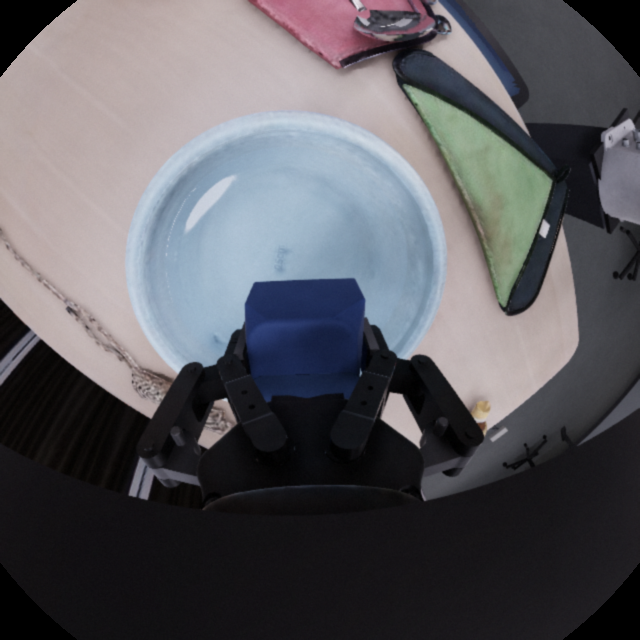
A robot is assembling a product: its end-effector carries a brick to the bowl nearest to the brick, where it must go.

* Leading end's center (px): (306, 325)
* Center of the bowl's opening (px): (286, 288)
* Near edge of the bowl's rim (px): (276, 134)
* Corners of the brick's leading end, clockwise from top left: (253, 281), (355, 277), (350, 361), (264, 364)
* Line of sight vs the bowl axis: 25 deg
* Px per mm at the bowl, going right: 1.3
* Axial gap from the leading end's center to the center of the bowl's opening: 36.5 mm
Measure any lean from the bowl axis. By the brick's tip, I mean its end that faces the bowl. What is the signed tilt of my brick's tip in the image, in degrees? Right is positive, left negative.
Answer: 3°
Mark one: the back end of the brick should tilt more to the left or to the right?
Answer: right
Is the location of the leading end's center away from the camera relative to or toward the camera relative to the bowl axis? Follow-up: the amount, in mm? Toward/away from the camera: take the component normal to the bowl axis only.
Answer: Away, 11.2 mm
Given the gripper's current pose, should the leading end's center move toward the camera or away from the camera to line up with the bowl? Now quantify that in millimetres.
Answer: Toward, 11.2 mm
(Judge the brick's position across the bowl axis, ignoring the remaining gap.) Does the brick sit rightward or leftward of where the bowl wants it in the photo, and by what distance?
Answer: Rightward, 12.3 mm
